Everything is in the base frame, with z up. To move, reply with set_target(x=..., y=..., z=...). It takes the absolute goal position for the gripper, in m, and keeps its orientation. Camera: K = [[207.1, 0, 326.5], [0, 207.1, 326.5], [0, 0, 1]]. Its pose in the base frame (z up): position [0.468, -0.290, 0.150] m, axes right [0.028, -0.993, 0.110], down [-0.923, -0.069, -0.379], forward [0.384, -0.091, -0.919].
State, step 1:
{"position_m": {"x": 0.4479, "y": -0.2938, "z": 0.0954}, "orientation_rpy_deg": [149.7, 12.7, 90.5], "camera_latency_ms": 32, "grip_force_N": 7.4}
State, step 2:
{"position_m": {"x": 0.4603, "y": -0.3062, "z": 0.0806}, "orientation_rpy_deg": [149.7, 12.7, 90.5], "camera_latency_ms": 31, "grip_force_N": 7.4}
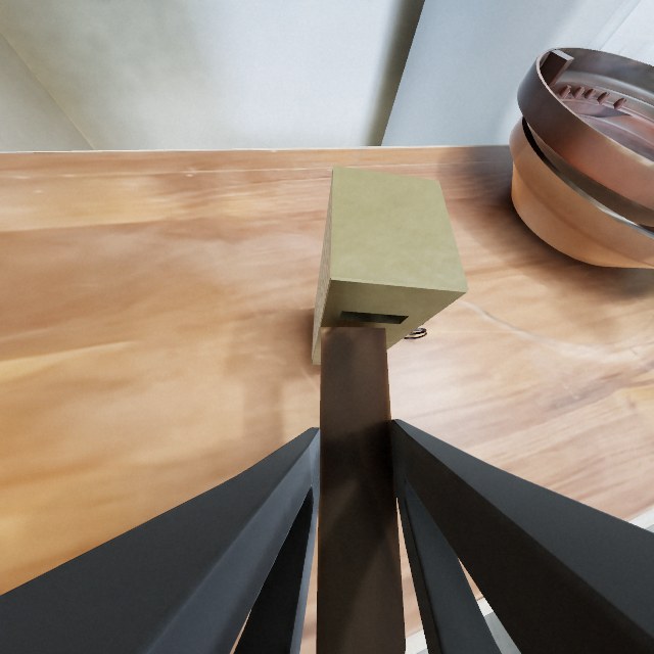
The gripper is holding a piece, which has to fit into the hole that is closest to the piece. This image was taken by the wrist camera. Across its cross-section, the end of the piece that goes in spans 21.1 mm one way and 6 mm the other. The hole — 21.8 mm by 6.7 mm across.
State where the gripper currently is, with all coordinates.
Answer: {"x": 0.4603, "y": -0.3062, "z": 0.0806}

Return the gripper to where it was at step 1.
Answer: set_target(x=0.4479, y=-0.2938, z=0.0954)

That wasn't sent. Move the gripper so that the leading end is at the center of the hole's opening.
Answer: set_target(x=0.4630, y=-0.3121, z=0.0842)
